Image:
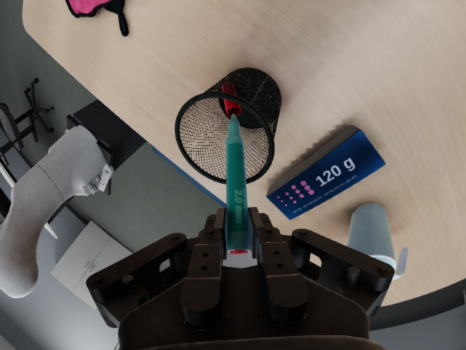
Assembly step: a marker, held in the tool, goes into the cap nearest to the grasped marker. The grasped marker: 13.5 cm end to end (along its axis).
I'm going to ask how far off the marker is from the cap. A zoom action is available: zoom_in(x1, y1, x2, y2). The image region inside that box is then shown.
zoom_in(180, 80, 280, 180)
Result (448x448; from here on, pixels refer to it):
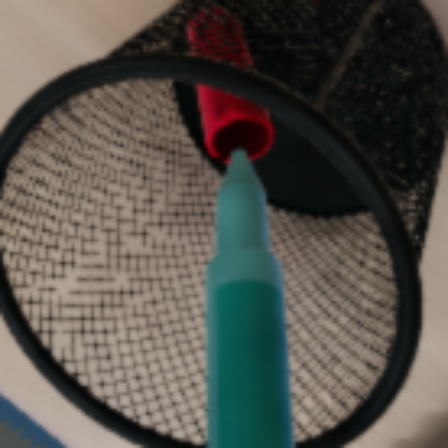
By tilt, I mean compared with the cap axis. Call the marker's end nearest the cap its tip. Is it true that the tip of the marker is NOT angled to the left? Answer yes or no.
yes
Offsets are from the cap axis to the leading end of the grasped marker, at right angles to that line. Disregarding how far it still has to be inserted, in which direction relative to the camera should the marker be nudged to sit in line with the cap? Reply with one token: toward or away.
away
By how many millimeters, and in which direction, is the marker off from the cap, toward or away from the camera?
4.3 mm toward the camera
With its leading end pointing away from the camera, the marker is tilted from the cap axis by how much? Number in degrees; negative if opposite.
5.0
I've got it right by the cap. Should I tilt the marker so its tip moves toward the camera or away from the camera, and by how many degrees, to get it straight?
Tip toward the camera, 5.0°
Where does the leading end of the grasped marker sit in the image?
(239, 153)
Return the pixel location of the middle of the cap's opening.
(240, 140)
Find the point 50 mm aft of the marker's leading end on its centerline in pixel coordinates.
(246, 329)
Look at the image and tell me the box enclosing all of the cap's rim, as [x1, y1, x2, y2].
[212, 119, 269, 160]
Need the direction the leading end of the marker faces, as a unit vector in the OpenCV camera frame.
[-0.03, -0.86, 0.50]
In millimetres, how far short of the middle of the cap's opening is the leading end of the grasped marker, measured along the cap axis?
7.8 mm
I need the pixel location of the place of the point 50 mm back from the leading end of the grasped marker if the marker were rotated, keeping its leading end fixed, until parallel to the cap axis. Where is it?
(282, 335)
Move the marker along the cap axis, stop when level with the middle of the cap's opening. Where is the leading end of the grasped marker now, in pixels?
(233, 129)
